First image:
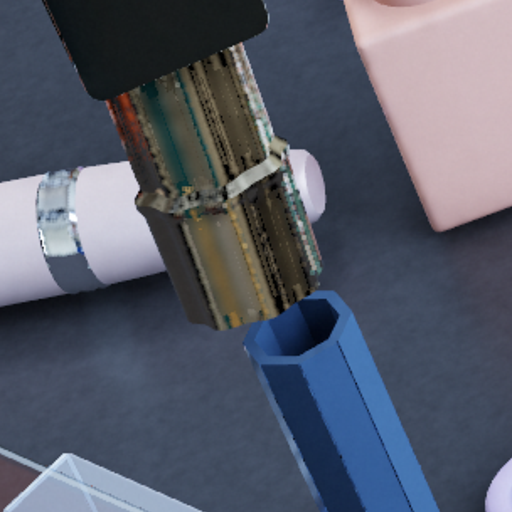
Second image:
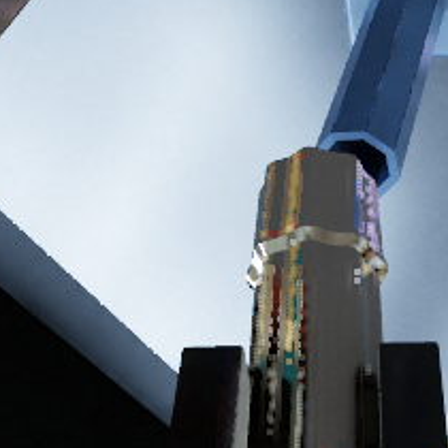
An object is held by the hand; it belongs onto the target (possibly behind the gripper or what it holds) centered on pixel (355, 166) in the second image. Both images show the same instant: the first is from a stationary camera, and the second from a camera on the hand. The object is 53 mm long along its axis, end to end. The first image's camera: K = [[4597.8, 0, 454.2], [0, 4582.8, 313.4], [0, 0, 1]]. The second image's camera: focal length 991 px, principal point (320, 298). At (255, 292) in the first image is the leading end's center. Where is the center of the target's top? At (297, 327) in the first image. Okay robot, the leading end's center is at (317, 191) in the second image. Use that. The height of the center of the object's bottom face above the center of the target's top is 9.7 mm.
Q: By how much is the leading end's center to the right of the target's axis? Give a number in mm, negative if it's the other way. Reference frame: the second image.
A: -4.1

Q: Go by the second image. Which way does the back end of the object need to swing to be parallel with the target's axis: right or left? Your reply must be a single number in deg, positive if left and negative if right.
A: 13

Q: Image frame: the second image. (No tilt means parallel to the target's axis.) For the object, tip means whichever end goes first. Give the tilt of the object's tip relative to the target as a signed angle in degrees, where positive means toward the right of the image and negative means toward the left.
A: -13°

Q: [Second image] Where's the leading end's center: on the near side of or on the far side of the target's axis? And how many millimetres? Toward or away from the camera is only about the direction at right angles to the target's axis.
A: Near side, 1.5 mm

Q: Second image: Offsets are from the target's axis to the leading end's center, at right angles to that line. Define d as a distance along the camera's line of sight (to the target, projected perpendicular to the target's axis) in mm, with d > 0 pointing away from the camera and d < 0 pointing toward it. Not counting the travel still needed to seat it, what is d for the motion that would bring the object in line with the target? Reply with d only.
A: 1.5

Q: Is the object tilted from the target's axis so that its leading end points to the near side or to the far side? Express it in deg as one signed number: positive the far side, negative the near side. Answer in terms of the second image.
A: 0

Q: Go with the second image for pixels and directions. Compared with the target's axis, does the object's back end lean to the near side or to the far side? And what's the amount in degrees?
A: 0°
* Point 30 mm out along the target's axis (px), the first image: (209, 134)
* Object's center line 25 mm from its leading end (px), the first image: (185, 102)
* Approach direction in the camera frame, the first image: [0.31, 0.73, 0.61]
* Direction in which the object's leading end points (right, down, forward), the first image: [0.30, 0.85, 0.42]
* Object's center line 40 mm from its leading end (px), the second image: (314, 430)
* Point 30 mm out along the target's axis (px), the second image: (309, 309)
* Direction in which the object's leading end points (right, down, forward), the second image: [0.01, -0.76, 0.65]
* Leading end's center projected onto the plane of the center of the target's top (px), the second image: (332, 149)
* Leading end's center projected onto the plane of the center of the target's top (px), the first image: (283, 353)
